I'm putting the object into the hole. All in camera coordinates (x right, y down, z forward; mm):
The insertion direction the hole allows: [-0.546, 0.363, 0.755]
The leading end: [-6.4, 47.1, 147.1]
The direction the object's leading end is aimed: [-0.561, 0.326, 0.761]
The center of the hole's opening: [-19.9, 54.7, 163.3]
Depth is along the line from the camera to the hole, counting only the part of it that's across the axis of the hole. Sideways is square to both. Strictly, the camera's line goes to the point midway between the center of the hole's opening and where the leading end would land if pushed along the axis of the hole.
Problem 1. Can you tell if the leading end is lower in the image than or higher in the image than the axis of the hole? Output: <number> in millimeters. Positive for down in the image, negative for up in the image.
0.5
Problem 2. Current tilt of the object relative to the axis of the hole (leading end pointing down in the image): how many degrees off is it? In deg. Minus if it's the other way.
-2
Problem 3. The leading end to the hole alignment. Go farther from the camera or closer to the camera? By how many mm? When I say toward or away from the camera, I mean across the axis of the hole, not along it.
closer, 1.4 mm
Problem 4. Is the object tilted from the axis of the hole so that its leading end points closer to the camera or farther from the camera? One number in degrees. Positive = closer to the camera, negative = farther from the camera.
0
